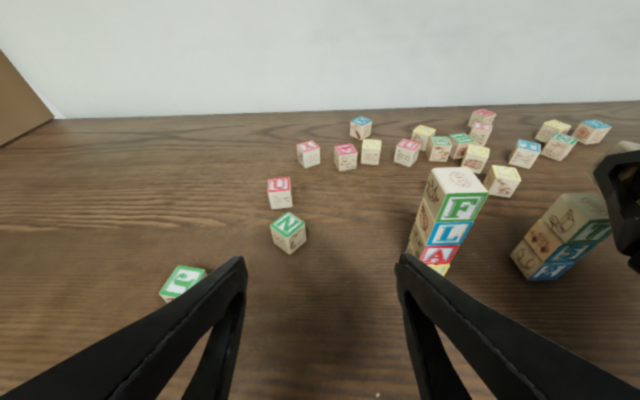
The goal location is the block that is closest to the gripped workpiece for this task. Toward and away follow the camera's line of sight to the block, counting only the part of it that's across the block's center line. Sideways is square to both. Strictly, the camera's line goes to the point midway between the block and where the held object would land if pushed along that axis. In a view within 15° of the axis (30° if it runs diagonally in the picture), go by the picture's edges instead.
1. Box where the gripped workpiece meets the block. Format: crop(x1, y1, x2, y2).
crop(510, 130, 640, 260)
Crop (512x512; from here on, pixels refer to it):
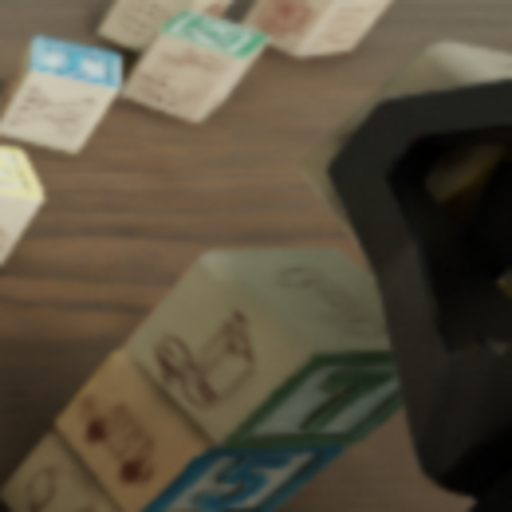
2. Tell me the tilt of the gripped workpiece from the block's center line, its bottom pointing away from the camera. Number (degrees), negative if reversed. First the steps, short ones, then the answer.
If it were straight, the gripped workpiece would be seen about 64° from end-on
It's seen about 69° from end-on
Its top leans 69 - 64 = 5° further from the camera, so its bottom points nearer to the camera
Answer: -5
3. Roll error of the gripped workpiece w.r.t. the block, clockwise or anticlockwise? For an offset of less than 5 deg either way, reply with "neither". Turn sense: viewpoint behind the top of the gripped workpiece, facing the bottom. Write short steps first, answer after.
Across its bottom, its midline runs from (326, 216) to (508, 260)
Matched to the block, that would run from (343, 233) to (487, 241)
So it's rolled about 20° clockwise
Answer: clockwise
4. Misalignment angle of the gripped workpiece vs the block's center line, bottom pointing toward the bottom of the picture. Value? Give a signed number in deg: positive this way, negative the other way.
-6
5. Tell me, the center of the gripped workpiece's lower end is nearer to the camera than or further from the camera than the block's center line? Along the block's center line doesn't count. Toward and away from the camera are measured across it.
nearer
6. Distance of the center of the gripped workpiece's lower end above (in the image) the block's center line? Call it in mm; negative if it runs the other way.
-2.9
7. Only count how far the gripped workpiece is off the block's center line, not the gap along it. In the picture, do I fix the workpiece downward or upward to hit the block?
Fix it upward in the picture.
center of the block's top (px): (329, 295)
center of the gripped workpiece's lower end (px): (416, 237)
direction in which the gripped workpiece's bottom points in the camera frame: [-0.09, 0.71, 0.70]
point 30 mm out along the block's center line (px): (448, 176)
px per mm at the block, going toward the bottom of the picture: 6.7
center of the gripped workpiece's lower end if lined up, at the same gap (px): (405, 220)
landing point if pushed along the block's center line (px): (338, 313)
